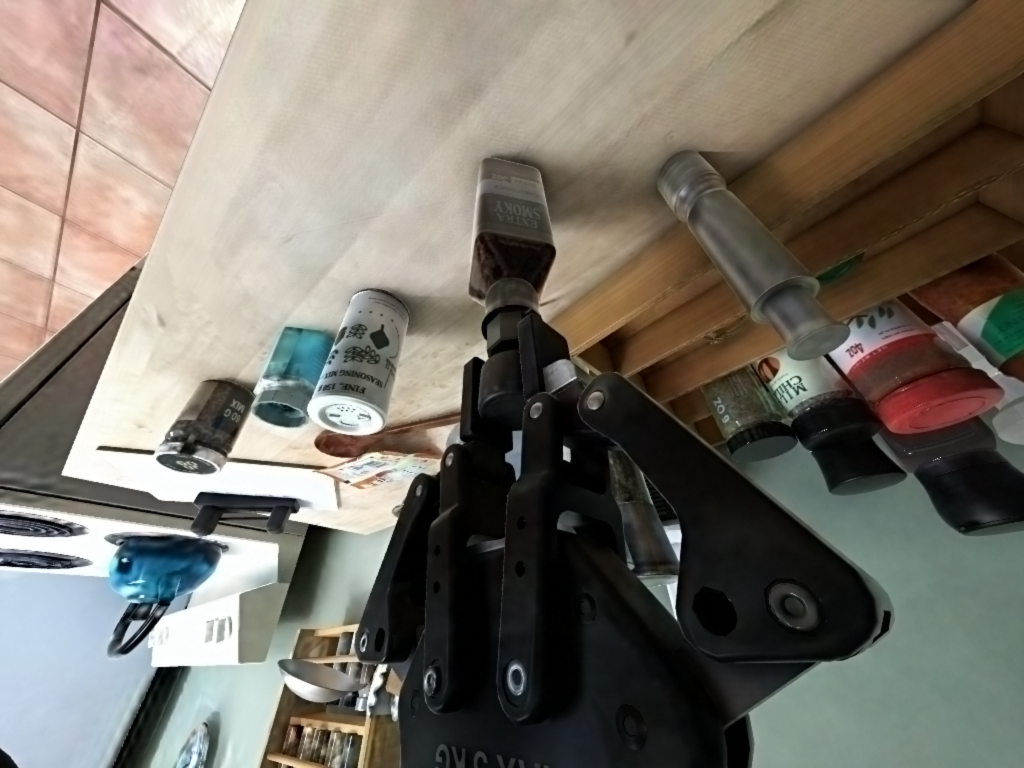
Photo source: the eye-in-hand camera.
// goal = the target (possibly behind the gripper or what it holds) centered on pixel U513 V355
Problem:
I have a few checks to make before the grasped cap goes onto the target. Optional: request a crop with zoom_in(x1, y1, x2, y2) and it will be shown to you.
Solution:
zoom_in(440, 300, 580, 440)
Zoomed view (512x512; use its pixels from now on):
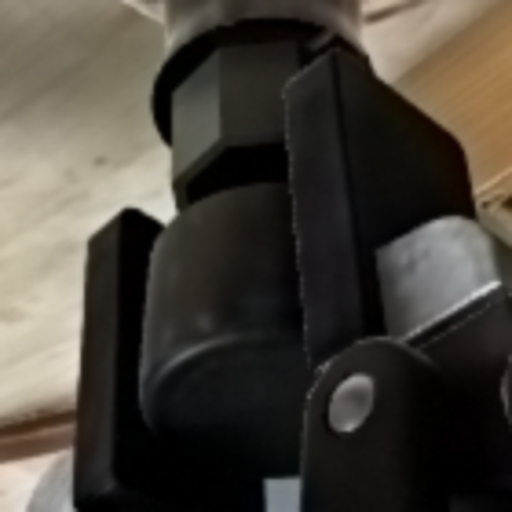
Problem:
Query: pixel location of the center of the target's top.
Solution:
(270, 201)
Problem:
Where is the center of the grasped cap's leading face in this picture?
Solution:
(274, 269)
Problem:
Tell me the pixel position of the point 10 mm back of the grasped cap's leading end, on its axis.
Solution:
(277, 344)
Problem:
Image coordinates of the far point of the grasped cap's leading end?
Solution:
(278, 343)
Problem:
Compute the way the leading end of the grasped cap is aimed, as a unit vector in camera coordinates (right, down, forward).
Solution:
[-0.02, -0.78, 0.62]
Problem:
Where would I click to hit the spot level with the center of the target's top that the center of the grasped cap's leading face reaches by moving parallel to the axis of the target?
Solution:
(272, 216)
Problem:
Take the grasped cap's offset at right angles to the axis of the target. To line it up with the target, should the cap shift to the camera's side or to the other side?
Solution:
the camera's side
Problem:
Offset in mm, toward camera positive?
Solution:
-2.5 mm
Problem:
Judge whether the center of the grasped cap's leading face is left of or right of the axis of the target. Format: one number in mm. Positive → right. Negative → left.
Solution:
0.1
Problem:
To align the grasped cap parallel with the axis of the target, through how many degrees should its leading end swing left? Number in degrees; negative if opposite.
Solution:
0.6
